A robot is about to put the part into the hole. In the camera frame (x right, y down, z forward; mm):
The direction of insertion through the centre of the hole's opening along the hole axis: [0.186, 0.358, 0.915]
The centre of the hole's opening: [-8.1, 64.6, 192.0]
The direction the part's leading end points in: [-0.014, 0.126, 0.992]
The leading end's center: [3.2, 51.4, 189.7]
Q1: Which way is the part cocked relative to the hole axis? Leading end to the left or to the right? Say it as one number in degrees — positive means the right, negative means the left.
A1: -11.2
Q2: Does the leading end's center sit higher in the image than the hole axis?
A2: Yes
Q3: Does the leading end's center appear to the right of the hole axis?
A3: Yes
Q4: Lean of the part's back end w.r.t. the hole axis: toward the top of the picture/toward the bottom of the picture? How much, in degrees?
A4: Down, 14.1°
